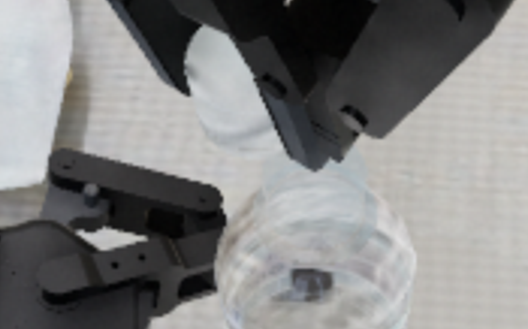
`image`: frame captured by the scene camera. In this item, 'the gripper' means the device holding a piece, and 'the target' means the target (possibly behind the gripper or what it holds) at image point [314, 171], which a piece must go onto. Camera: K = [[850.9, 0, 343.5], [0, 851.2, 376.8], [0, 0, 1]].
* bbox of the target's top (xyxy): [261, 128, 367, 215]
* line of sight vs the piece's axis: 38.4°
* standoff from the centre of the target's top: 1.0 cm
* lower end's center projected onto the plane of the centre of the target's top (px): [265, 132]
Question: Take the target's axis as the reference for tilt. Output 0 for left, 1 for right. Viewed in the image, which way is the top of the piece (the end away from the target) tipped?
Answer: 0
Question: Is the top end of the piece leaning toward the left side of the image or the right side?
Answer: Left side
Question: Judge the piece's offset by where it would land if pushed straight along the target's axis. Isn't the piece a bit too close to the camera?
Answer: No
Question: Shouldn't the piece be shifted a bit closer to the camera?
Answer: Yes
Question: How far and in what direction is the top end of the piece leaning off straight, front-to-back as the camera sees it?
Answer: 3.7° toward the camera
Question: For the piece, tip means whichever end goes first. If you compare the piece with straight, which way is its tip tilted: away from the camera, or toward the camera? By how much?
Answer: Away from the camera, 3.7 degrees
